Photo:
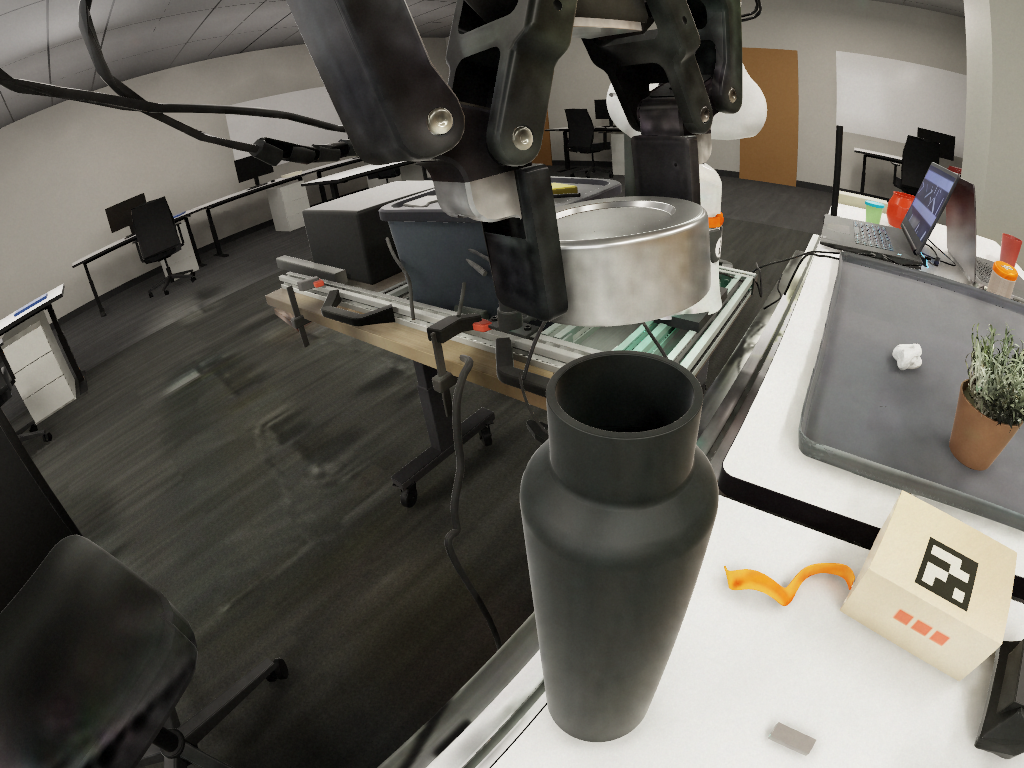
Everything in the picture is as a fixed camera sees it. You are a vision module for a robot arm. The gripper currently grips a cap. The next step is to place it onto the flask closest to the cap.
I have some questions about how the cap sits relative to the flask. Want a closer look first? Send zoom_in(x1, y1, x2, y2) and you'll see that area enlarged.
zoom_in(390, 170, 760, 540)
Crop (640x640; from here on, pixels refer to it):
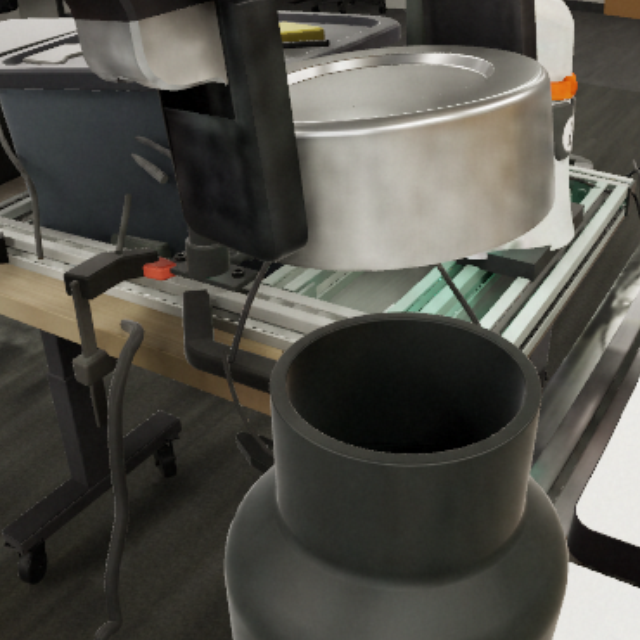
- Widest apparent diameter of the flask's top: 272 px
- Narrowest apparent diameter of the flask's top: 152 px
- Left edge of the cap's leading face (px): (229, 216)
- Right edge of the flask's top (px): (542, 380)
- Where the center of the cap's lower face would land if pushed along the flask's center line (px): (389, 346)
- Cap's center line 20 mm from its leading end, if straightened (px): (387, 87)
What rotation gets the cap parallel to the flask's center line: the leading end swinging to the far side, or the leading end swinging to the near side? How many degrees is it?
Far side, 1°
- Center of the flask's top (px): (406, 377)
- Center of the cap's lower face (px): (389, 201)
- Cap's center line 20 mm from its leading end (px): (375, 87)
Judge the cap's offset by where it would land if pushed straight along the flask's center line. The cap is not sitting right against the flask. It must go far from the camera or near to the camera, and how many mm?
Near to the camera, by 10.6 mm.
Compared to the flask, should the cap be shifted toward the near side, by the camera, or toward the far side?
Toward the near side, 10.6 mm.
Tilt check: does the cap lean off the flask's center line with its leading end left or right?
Right
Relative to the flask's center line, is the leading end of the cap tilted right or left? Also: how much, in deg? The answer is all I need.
Right, 5°
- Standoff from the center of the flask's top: 28.8 mm
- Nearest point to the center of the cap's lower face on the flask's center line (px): (408, 225)
